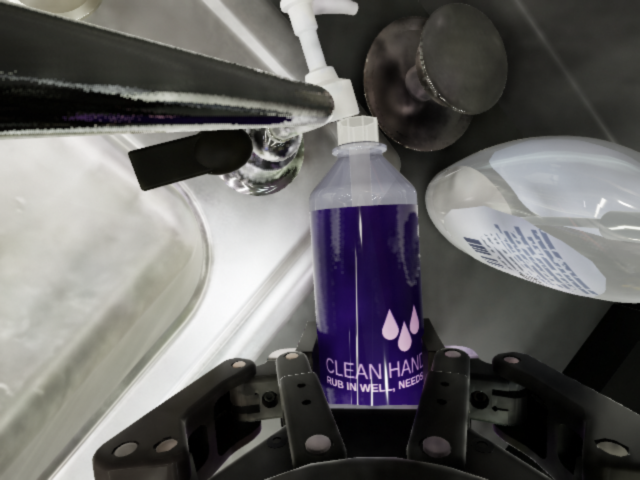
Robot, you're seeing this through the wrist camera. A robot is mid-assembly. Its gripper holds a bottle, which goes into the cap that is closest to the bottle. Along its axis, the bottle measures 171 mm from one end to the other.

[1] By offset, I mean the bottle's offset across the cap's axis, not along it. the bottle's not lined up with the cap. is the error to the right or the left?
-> to the right
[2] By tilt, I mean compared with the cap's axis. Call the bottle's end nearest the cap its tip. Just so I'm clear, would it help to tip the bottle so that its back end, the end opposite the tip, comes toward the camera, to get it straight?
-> No
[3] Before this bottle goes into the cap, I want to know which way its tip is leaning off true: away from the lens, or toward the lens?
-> Away from the lens
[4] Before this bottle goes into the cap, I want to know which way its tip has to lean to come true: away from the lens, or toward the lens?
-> Toward the lens
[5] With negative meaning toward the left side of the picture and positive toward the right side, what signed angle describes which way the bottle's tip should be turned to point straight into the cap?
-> -12.2°
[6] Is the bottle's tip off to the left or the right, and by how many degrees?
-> The right, 12.2°
